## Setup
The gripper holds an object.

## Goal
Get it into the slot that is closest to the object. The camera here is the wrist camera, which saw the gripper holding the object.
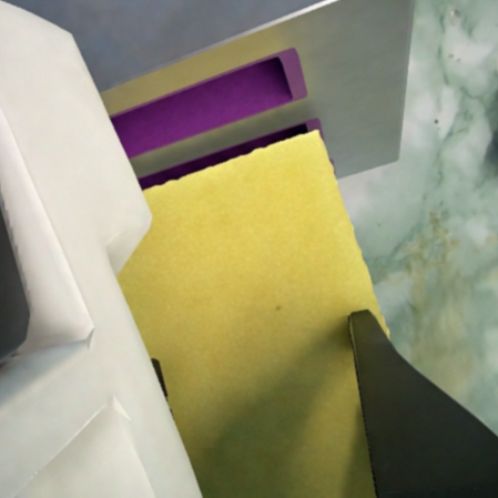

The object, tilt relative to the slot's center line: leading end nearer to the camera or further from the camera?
Nearer

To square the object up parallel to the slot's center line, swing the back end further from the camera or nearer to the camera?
Nearer

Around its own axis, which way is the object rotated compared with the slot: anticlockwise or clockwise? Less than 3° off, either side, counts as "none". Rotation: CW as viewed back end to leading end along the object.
none

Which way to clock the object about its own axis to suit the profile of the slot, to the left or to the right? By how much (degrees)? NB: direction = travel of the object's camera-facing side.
1° right

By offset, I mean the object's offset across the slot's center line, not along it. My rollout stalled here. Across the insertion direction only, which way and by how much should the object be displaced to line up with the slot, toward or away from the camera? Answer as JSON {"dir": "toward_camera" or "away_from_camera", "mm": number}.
{"dir": "away_from_camera", "mm": 10}

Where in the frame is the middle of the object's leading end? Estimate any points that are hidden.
(207, 172)

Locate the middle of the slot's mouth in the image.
(201, 171)

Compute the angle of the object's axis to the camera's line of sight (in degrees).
82

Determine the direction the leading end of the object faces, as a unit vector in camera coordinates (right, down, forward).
[-0.29, -0.95, 0.13]

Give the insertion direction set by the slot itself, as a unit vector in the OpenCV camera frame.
[-0.22, -0.92, 0.32]

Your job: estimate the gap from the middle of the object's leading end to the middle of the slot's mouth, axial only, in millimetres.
4

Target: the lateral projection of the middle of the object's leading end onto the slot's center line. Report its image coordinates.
(204, 183)

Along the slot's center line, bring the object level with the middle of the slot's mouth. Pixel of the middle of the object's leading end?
(204, 159)
